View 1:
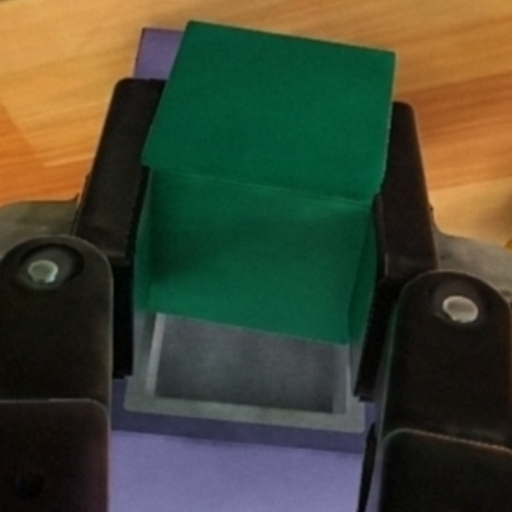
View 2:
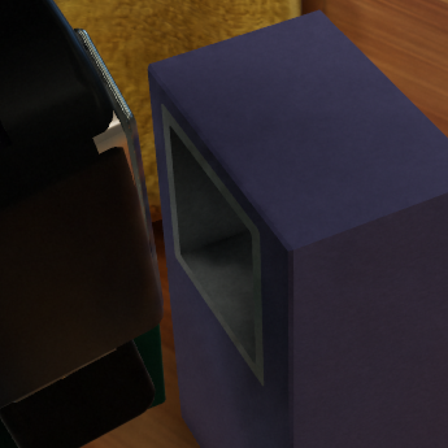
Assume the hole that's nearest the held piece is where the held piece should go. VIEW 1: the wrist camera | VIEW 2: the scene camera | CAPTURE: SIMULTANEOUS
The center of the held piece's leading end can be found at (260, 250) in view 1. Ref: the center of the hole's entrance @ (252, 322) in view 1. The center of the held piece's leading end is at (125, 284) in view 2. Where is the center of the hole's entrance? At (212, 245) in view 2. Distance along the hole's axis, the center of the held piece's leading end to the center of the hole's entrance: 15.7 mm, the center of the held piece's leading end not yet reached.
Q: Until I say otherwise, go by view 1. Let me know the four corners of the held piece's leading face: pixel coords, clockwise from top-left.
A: (183, 165), (367, 195), (348, 348), (139, 312)

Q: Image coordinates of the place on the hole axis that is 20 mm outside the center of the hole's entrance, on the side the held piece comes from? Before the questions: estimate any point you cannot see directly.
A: (261, 240)

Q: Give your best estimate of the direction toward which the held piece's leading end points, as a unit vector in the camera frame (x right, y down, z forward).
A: [-0.06, 0.70, 0.72]

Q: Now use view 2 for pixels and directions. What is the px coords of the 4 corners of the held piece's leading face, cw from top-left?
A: (82, 163), (158, 290), (167, 403), (98, 280)

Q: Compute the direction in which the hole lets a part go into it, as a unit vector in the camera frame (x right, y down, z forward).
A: [0.90, -0.33, 0.27]

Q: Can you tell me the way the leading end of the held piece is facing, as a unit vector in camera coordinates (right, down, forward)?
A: [0.90, -0.35, 0.26]

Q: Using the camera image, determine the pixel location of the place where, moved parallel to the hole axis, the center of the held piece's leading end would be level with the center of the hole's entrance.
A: (213, 252)

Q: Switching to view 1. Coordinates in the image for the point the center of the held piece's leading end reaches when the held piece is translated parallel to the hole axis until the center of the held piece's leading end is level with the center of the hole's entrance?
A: (253, 313)

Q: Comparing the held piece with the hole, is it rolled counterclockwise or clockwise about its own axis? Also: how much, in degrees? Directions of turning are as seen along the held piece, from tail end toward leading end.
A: clockwise, 6°

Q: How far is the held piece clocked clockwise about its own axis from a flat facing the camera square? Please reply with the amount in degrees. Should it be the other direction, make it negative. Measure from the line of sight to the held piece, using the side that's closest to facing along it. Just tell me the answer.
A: 4

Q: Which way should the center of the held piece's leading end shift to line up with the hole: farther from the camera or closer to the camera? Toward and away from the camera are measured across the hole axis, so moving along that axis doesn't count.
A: closer

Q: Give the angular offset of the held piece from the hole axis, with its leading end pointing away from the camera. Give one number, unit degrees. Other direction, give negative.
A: -1
